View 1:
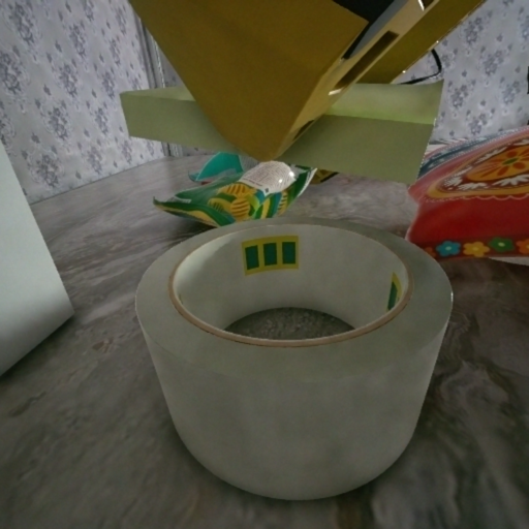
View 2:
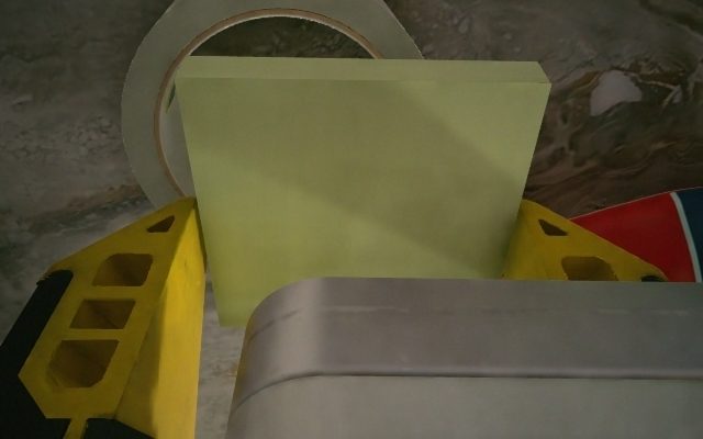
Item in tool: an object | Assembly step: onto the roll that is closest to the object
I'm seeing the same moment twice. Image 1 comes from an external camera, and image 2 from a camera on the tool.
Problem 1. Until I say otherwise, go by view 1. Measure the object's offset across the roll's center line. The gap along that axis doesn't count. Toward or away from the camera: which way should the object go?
Toward the camera

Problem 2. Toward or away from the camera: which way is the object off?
Away from the camera

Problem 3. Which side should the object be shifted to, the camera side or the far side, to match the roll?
The camera side, 17.8 mm.

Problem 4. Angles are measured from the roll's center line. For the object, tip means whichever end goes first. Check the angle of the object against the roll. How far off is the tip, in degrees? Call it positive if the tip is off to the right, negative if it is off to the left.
-5°

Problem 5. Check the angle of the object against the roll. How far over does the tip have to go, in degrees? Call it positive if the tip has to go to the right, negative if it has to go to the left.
+5°

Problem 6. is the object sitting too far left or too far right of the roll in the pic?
too far right

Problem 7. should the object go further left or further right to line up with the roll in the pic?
further left

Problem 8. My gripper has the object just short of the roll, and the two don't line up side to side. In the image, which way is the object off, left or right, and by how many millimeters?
Right, 5.7 mm

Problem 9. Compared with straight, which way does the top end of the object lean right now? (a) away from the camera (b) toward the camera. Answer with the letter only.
b

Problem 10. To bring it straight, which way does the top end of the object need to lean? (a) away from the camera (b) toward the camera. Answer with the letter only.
a

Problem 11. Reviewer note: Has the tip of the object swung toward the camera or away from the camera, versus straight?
The tip has swung 8° away from the camera.
